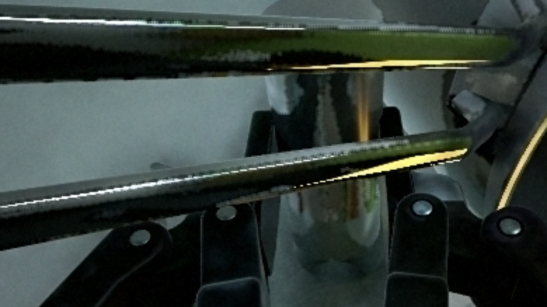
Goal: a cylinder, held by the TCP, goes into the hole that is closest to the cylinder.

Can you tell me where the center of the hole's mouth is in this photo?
x=339, y=242

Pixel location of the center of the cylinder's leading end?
x=335, y=225

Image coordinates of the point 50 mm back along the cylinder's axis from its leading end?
x=327, y=116

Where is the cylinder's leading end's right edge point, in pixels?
x=380, y=225

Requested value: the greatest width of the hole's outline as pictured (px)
92 px

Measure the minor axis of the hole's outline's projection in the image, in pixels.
74 px

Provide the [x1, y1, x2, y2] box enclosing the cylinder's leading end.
[290, 192, 379, 262]

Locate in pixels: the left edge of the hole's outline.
x=293, y=240

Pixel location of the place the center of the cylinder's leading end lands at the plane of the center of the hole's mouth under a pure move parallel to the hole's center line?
x=334, y=234

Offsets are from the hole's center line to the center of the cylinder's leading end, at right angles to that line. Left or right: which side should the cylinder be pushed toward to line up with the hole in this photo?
right

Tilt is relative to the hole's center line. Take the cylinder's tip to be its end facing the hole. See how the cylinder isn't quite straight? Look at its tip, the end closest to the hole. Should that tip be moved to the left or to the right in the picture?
Left

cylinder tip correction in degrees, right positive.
-4.3

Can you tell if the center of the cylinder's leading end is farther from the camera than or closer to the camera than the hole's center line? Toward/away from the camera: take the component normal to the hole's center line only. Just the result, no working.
Farther

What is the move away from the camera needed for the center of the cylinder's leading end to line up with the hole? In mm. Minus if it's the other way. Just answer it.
-3.8
